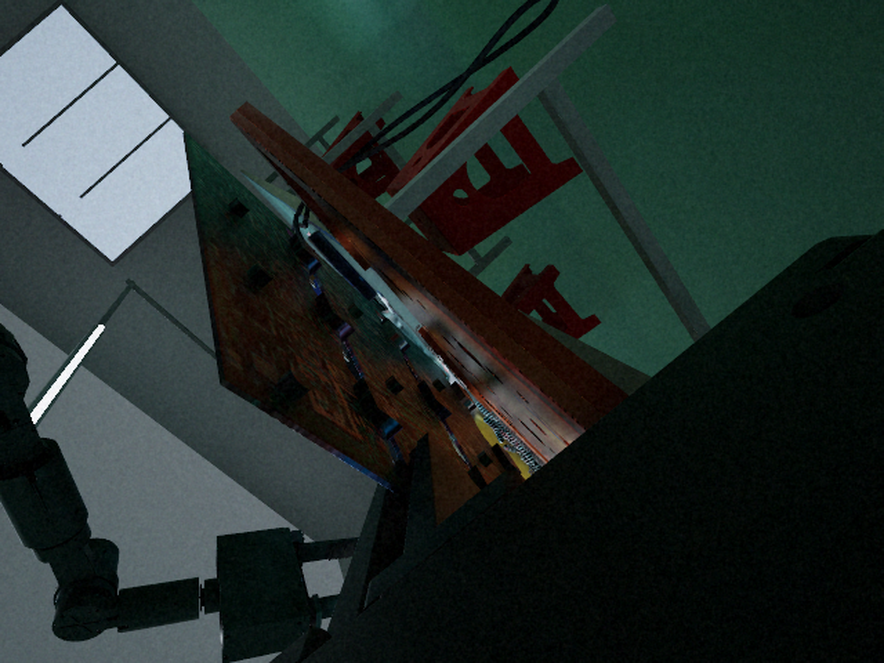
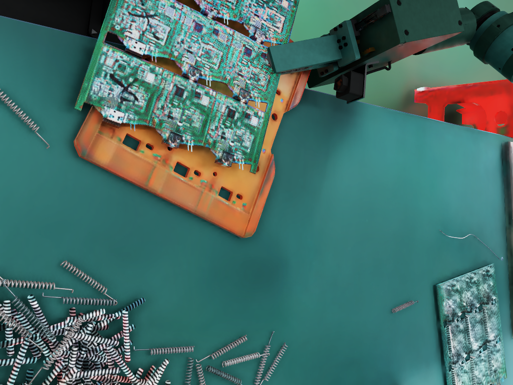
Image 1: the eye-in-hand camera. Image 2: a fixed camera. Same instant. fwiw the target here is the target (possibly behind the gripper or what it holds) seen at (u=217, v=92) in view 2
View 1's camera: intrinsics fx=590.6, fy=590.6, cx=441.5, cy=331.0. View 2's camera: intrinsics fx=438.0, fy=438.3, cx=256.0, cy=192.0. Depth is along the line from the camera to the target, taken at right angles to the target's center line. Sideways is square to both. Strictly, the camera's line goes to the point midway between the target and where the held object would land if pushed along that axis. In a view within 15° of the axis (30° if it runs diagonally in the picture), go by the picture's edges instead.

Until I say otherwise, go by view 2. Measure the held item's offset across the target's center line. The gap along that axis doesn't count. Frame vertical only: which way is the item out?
Toward the top

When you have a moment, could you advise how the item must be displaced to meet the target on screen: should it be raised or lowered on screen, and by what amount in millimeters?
Lowered, 29.6 mm

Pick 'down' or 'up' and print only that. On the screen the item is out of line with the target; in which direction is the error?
up

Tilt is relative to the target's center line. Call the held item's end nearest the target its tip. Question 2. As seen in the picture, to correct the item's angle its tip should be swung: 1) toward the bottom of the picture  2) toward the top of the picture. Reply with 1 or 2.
2

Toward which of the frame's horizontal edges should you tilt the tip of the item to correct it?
Toward the top edge

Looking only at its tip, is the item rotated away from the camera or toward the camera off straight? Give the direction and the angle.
Away from the camera, 8°

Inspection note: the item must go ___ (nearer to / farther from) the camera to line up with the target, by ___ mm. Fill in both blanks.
Farther from, 8.6 mm

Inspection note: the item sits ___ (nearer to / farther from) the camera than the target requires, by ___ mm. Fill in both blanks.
Nearer to, 8.6 mm

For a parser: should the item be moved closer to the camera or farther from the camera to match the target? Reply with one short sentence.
It should be moved farther from the camera.

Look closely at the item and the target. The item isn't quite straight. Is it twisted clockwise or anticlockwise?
anticlockwise

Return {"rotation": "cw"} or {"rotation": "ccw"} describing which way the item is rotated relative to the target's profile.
{"rotation": "ccw"}

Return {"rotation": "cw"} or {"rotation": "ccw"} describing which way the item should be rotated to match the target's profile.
{"rotation": "cw"}
